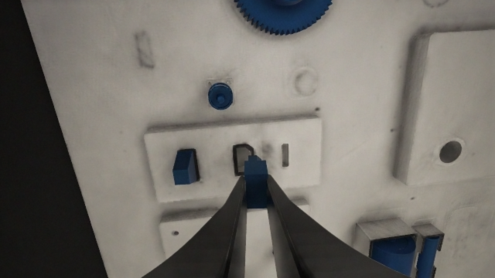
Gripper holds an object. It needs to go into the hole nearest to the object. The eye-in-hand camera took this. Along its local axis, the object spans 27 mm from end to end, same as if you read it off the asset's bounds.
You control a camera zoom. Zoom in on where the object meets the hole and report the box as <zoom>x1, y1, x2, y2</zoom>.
<zoom>190, 130, 290, 230</zoom>
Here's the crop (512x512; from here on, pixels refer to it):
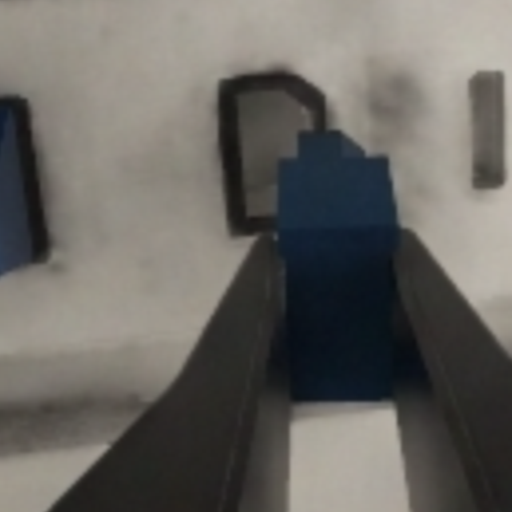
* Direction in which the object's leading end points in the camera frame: [0.00, -0.37, 0.93]
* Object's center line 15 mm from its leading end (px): [336, 256]
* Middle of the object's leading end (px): [332, 191]
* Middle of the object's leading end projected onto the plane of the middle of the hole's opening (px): [316, 147]
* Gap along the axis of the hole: 14 mm
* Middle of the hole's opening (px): [277, 153]
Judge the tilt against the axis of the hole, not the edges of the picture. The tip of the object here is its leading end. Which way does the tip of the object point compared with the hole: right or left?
Right
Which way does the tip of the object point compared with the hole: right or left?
Right
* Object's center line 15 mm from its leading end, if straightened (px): [352, 248]
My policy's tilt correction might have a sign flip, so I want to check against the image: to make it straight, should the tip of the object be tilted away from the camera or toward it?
The tip should be tilted away from the camera.
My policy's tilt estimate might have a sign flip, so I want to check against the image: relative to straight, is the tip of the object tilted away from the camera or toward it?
The tip is tilted toward the camera.
